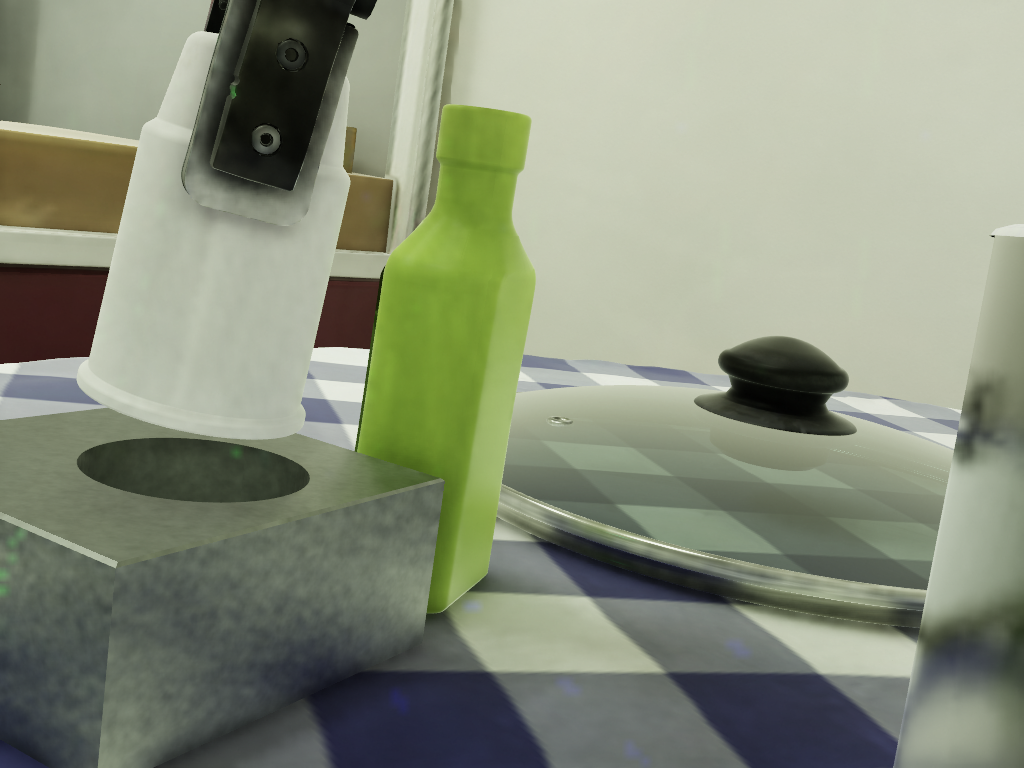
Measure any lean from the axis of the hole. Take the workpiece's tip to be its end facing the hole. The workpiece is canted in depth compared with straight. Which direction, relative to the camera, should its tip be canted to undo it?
Toward the camera
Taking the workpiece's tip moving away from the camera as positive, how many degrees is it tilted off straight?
3°
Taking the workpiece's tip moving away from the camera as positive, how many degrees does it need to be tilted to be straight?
-3°
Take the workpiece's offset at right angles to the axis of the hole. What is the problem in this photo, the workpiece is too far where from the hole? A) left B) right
A
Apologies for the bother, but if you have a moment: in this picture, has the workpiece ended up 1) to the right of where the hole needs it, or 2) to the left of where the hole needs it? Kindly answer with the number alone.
2
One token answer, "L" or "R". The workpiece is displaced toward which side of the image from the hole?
L
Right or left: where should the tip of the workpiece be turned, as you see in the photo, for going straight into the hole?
right
